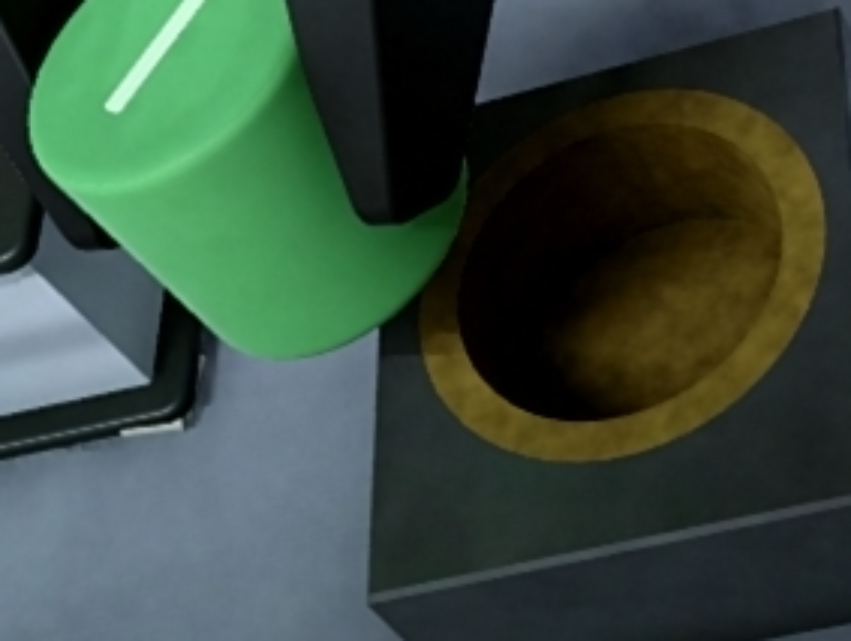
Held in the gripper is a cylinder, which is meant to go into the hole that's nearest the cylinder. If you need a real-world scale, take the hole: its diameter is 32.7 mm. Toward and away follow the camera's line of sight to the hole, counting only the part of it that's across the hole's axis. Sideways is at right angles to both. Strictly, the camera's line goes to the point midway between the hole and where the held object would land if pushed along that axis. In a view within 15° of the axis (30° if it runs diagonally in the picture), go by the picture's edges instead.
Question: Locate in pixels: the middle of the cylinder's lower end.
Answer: (337, 233)
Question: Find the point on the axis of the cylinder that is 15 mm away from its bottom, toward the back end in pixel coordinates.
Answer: (248, 138)
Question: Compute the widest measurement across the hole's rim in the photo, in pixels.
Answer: 349
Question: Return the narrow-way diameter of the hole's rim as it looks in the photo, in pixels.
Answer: 268
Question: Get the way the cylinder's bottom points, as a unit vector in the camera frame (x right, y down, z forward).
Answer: [0.46, 0.57, 0.68]
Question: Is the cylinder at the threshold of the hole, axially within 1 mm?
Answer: No
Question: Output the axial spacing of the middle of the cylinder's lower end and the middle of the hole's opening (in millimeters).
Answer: 15.1
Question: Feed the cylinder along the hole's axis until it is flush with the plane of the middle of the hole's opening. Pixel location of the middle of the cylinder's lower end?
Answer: (408, 316)
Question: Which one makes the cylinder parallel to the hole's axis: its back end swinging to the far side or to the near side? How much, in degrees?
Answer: 5° to the near side
